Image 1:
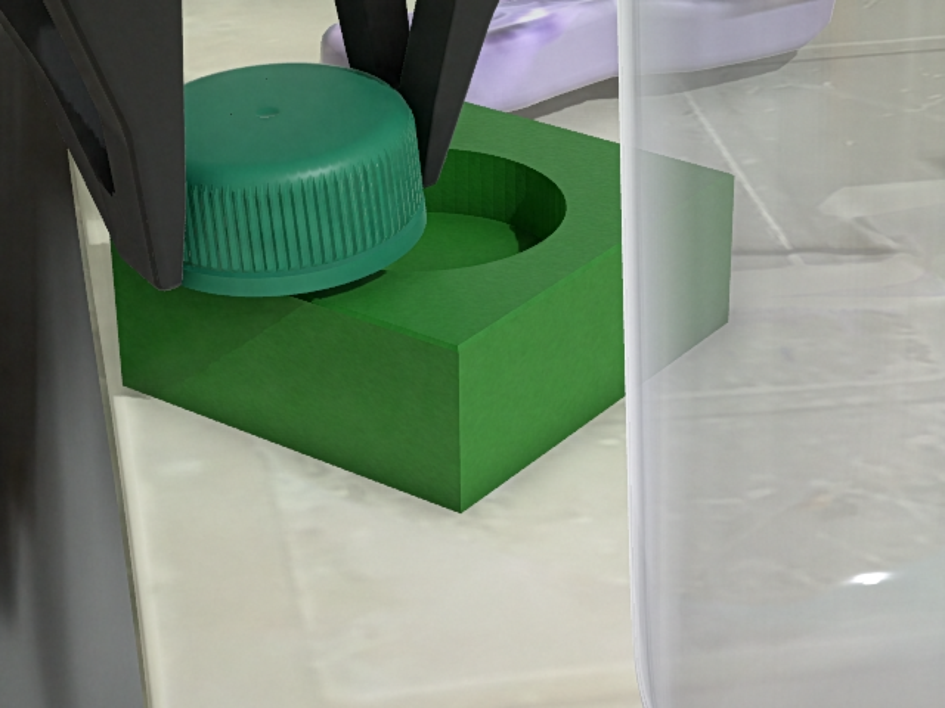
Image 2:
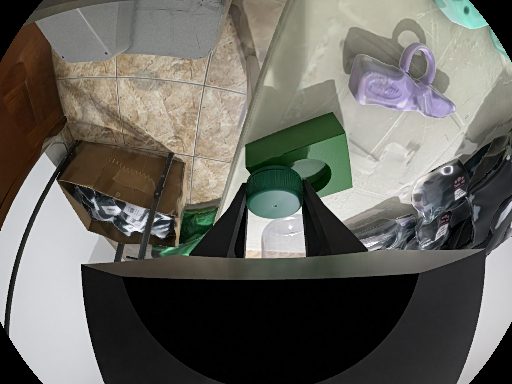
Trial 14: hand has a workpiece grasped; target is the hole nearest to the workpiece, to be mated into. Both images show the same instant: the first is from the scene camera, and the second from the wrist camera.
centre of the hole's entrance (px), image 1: x=419, y=206
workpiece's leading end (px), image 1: x=283, y=228
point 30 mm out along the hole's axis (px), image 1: x=415, y=23
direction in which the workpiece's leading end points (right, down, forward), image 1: [0.07, 0.87, 0.49]
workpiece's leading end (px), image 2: x=274, y=185
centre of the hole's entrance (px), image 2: x=304, y=179
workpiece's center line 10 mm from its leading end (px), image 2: x=274, y=195
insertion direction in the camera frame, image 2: [-0.05, -0.79, 0.61]
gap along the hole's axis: 2.6 mm
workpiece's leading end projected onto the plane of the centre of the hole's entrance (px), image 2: x=273, y=182
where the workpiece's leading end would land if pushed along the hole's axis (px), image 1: x=283, y=244
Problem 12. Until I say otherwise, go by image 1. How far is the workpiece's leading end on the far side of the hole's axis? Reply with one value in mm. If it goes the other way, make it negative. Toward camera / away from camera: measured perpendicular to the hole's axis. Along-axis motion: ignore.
-11.9
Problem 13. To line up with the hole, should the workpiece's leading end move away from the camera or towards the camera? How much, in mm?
11.9 mm away
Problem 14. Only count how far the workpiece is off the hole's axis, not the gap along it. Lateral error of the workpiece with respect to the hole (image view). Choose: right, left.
Left
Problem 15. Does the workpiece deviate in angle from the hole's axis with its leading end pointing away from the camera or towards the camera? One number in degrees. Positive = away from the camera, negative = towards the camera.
1
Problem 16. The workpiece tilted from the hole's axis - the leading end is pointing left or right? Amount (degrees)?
3° right
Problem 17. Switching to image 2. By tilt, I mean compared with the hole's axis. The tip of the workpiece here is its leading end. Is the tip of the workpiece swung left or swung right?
It's swung right.
